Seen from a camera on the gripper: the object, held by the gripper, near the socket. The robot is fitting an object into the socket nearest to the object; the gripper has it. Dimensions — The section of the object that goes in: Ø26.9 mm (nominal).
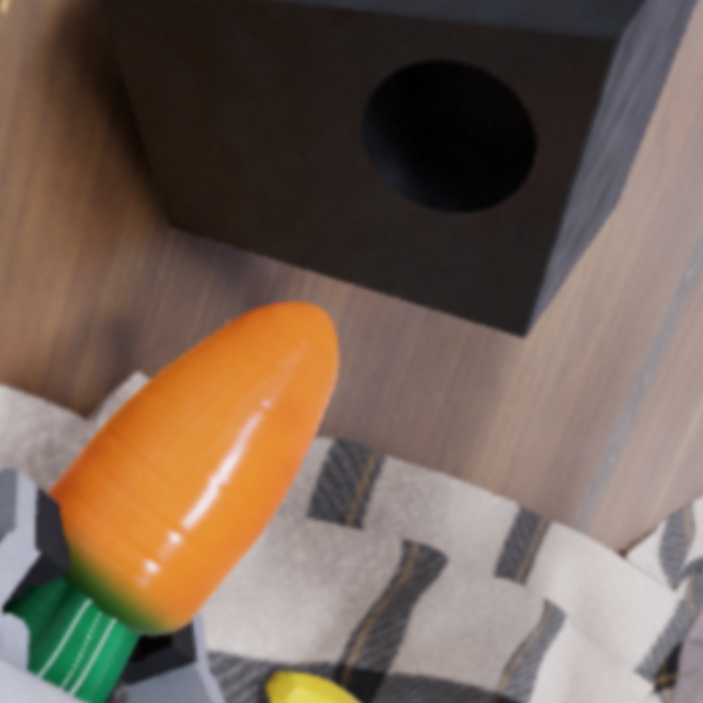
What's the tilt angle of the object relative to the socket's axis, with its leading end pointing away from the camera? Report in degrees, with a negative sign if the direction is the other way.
-11
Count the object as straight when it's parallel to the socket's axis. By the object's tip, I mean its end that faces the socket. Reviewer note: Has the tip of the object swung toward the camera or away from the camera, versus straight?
The tip has swung 11° toward the camera.
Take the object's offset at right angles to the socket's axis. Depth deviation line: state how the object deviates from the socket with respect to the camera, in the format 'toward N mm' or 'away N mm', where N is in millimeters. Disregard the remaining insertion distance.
away 14.9 mm
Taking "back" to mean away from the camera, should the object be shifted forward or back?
forward
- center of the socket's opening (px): (443,143)
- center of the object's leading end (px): (320,311)
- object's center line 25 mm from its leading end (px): (237,412)
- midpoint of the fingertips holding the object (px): (89,553)
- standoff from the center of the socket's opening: 29.7 mm
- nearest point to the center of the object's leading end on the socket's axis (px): (350,273)
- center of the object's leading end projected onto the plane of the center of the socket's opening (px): (404,194)
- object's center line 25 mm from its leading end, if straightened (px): (248,412)
